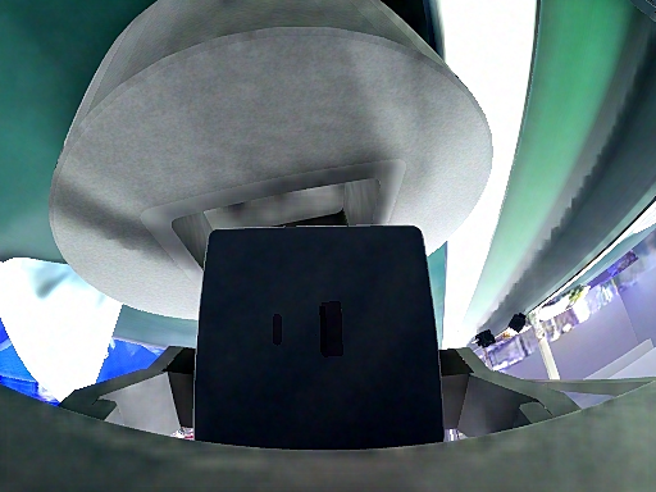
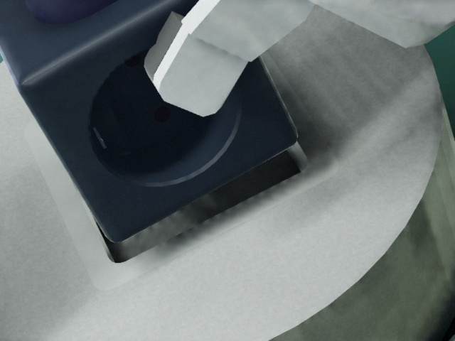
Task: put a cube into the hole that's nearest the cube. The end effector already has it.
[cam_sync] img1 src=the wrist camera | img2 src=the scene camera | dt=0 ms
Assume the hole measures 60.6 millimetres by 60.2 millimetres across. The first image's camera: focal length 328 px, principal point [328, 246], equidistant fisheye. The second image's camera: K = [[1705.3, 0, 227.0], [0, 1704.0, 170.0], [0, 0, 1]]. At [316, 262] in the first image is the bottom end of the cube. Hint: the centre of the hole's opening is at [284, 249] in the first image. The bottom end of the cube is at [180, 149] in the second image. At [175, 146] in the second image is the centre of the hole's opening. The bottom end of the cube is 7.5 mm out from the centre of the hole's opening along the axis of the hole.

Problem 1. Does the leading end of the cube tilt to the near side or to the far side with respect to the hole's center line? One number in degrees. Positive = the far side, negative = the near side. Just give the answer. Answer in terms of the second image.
-12.3
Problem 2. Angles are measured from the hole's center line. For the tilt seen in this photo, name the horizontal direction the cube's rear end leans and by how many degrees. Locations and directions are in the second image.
Left, 3.3°
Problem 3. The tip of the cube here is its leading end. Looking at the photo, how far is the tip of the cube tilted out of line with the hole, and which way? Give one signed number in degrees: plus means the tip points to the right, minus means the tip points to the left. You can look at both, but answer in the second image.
3.3°
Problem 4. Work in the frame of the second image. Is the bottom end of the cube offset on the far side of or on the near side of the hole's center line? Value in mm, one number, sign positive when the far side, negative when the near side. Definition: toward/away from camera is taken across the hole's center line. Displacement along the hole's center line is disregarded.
-9.3
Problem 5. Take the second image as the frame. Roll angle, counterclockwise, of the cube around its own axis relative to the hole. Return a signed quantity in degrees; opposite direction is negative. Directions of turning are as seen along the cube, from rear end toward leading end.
0.8
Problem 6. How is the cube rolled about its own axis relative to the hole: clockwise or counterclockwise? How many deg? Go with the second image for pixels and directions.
counterclockwise, 0.8°
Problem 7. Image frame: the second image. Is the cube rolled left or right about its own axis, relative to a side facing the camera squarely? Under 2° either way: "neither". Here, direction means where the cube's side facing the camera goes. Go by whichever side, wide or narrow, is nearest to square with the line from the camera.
neither
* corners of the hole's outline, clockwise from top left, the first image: [166, 219], [382, 175], [360, 267], [223, 296]
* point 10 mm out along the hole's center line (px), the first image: [290, 275]
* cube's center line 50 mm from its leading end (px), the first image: [319, 418]
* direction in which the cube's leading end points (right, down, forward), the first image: [-0.03, -0.90, 0.43]
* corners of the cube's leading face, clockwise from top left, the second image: [70, 152], [236, 59], [300, 146], [118, 249]
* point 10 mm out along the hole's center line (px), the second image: [164, 123]
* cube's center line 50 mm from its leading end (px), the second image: [102, 6]
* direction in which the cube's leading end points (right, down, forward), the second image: [0.39, 0.73, 0.56]
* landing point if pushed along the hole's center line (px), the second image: [188, 167]
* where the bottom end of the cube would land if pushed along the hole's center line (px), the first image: [311, 242]
